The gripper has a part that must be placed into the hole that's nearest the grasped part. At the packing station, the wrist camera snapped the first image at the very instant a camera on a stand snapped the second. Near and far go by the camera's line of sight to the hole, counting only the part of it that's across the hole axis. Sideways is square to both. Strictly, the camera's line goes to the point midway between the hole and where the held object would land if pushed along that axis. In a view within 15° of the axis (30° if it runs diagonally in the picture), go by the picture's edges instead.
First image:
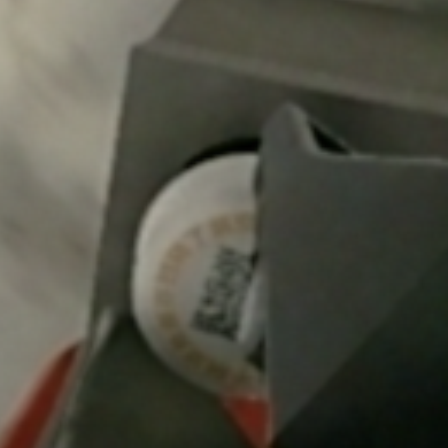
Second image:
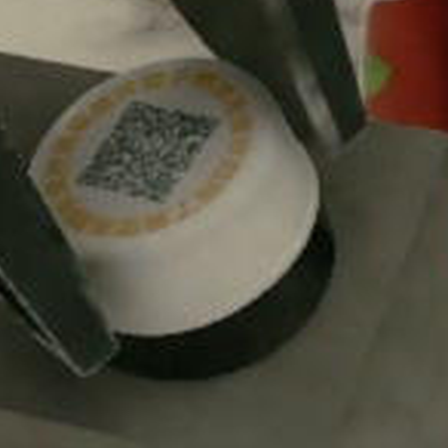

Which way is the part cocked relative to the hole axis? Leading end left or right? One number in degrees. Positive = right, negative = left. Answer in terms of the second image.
6
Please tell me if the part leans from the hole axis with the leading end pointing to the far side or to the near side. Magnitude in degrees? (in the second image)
9 degrees to the near side
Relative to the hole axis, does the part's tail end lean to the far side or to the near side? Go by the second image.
Far side
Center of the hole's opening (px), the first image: (261, 246)
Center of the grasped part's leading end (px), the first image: (252, 261)
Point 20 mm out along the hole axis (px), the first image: (233, 292)
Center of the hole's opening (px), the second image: (196, 261)
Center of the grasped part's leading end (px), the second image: (188, 227)
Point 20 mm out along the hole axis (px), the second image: (158, 155)
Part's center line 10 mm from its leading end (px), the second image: (156, 167)
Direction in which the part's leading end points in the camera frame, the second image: [0.34, 0.68, 0.66]
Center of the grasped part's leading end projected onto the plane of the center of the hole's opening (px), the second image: (199, 258)
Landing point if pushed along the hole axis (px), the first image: (260, 248)
